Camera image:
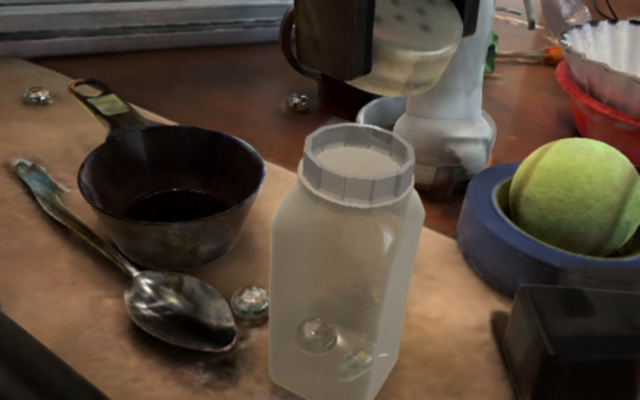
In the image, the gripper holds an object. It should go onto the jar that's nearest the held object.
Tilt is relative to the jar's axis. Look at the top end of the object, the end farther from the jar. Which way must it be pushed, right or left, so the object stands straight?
Left

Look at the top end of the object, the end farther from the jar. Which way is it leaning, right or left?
Right

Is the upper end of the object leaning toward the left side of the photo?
No

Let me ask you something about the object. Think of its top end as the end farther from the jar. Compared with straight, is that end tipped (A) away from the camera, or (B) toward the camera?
B

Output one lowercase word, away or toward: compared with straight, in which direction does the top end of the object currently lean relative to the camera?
toward

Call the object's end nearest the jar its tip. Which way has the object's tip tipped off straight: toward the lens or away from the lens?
Away from the lens, by 14°.

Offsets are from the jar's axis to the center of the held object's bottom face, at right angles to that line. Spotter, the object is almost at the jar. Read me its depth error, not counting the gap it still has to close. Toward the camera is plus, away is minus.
-1.7 mm

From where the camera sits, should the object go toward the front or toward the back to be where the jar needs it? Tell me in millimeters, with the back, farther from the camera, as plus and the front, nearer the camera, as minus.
-1.7 mm

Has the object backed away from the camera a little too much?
Yes
